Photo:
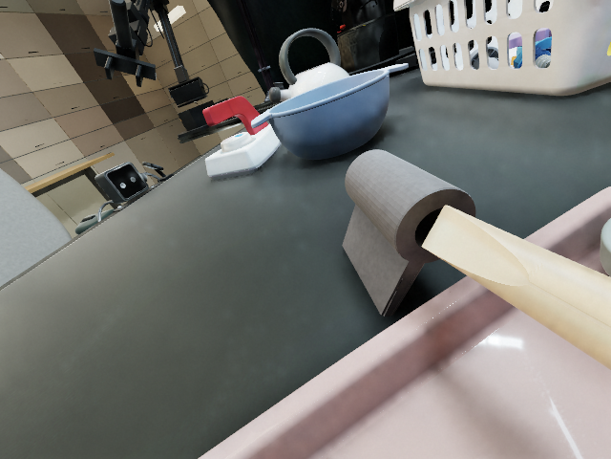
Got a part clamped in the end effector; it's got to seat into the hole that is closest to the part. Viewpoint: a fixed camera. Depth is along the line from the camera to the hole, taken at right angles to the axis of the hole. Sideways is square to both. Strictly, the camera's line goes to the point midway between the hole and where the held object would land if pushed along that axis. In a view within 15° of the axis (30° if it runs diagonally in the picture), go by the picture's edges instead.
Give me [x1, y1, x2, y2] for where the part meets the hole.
[310, 140, 610, 440]
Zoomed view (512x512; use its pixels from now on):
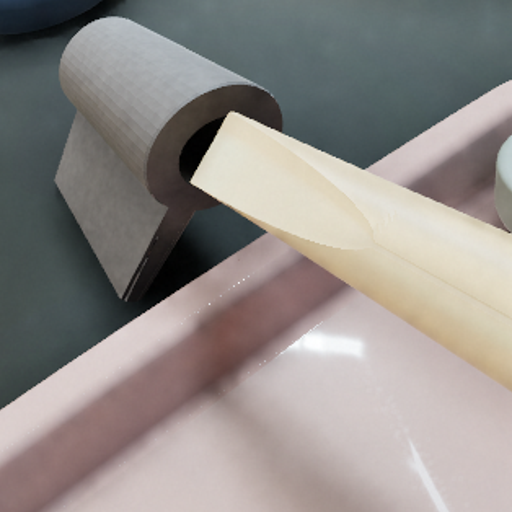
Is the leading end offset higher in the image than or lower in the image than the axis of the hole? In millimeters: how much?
higher, 0.4 mm
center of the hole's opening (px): (214, 152)
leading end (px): (214, 149)
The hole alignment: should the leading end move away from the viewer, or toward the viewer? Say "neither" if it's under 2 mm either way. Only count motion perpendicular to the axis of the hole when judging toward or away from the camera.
away
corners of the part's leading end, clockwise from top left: (227, 109), (242, 115), (202, 185), (186, 182)
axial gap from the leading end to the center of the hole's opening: 3.3 mm
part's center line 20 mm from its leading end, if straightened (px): (316, 229)
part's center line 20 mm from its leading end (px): (340, 217)
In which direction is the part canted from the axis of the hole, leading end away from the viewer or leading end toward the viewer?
toward
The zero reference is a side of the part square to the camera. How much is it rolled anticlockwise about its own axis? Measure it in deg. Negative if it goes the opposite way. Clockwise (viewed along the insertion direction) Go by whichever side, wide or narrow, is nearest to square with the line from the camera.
8
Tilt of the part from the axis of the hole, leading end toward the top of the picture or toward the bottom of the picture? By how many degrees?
down, 8°
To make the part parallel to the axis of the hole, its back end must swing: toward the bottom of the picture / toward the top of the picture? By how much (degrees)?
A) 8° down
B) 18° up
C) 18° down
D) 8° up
A
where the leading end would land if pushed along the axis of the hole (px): (201, 139)
